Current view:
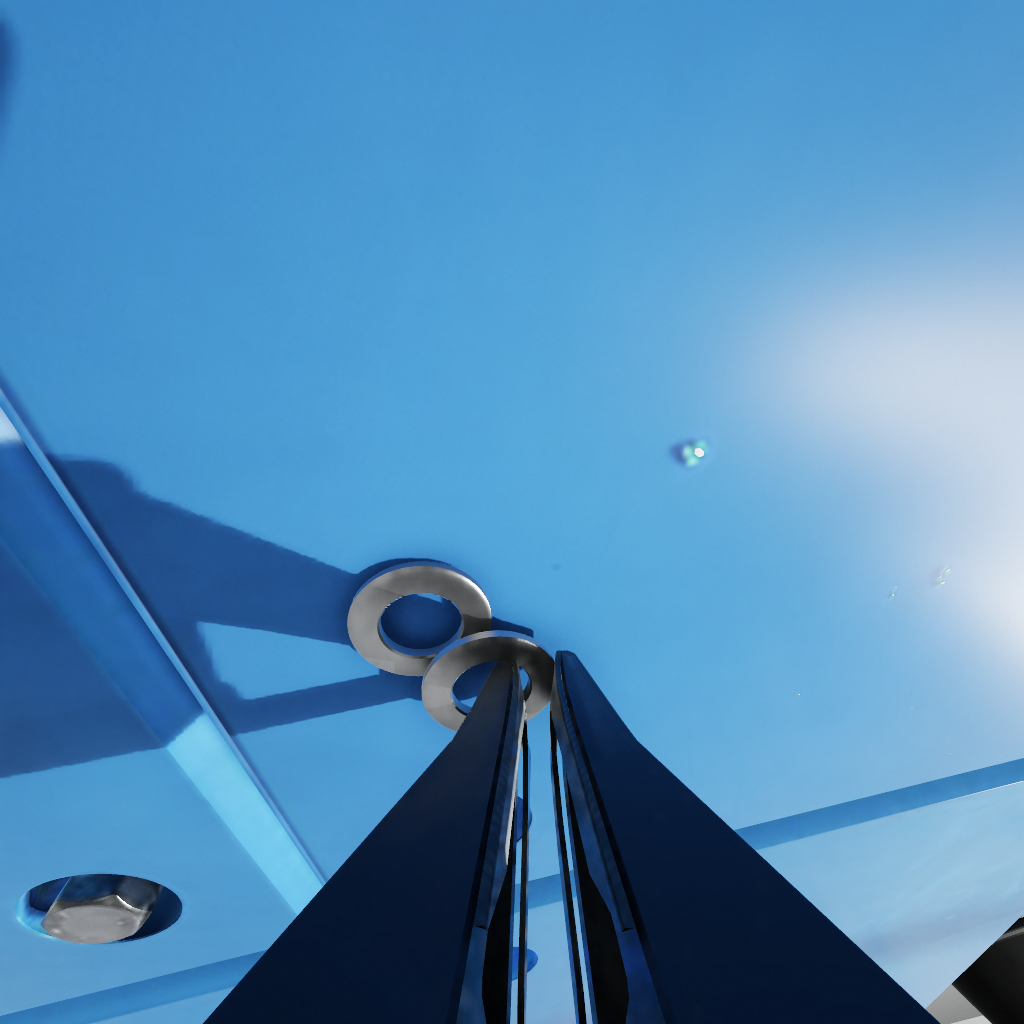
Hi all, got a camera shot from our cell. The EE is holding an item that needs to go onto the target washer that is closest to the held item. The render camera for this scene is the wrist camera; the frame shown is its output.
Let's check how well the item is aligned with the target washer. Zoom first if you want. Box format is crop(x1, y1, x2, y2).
crop(100, 350, 590, 840)
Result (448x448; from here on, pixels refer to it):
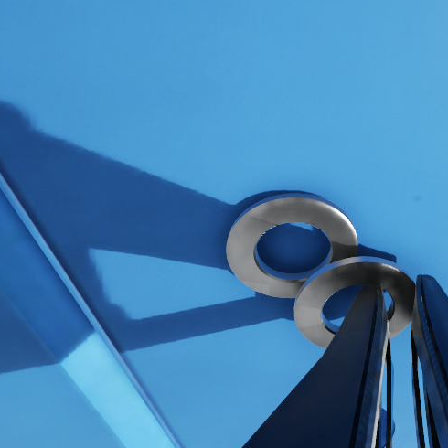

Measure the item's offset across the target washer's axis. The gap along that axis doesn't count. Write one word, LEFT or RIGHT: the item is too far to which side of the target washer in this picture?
RIGHT

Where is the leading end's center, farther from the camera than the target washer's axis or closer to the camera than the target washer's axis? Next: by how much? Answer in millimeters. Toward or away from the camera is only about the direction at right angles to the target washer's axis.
Farther, 14.1 mm

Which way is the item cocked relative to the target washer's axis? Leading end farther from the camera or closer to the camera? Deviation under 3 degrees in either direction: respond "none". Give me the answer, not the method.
none

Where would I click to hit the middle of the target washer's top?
(293, 253)

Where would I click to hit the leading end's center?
(356, 302)

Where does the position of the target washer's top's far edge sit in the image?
(298, 300)

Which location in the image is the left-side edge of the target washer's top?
(225, 259)

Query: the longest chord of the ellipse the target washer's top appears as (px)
133 px

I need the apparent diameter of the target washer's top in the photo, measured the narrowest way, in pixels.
100 px

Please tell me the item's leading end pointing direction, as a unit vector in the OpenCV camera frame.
[-0.16, -0.45, 0.88]

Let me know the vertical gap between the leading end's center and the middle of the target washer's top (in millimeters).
3.6 mm

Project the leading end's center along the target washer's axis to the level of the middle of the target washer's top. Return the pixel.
(355, 291)
